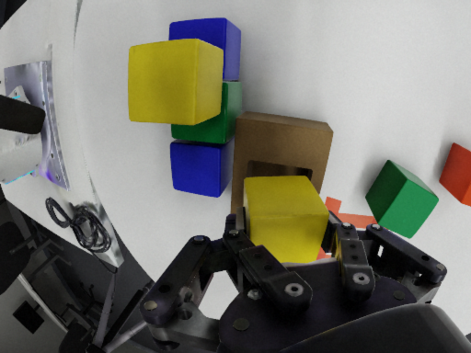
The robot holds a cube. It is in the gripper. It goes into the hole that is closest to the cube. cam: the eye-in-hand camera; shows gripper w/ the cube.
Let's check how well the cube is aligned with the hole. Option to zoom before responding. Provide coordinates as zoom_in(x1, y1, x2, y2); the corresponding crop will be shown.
zoom_in(180, 100, 340, 260)
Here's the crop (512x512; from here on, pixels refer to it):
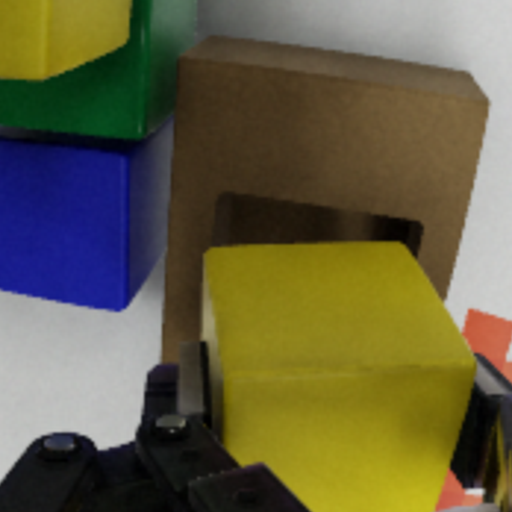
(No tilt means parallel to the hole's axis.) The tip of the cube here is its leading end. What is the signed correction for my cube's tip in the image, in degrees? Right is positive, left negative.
16°
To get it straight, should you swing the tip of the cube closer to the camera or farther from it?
farther
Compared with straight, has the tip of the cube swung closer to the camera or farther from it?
closer
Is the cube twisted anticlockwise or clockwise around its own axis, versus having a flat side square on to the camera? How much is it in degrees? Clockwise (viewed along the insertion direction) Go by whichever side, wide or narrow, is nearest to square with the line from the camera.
Clockwise, 17 degrees
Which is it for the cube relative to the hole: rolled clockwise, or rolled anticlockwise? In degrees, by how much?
Anticlockwise, 4 degrees
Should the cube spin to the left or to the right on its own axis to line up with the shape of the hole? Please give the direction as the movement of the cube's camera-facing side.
Right
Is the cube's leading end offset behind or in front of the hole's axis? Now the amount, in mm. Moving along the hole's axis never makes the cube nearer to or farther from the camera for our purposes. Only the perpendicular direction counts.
Behind, 0.8 mm
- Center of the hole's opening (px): (305, 296)
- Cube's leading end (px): (299, 325)
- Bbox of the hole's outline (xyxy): [200, 188, 425, 393]
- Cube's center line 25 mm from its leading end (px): (315, 388)
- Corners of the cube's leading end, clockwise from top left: (202, 242), (405, 238), (378, 394), (201, 402)
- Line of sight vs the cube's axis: 36 degrees
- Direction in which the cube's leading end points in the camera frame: [-0.01, -0.47, 0.88]
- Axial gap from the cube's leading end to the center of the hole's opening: 14.4 mm
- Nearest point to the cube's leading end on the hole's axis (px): (300, 323)
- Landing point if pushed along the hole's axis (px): (304, 299)
